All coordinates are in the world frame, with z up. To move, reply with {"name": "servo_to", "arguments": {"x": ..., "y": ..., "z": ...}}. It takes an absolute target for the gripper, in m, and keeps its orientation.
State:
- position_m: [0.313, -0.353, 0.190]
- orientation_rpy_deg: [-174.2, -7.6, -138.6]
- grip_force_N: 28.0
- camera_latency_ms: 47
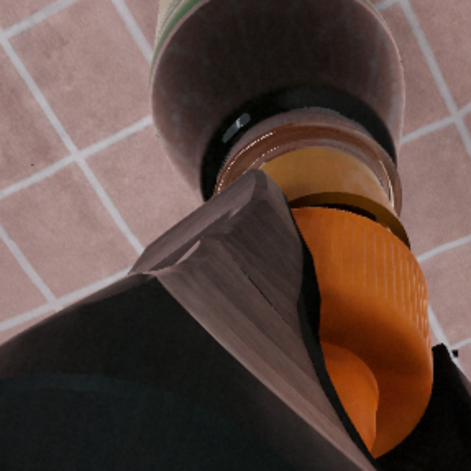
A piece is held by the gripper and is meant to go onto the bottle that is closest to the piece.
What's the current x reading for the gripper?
0.313 m

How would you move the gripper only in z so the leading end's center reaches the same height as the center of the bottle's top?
{"name": "servo_to", "arguments": {"x": 0.313, "y": -0.353, "z": 0.185}}

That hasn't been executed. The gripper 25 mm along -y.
{"name": "servo_to", "arguments": {"x": 0.313, "y": -0.378, "z": 0.190}}
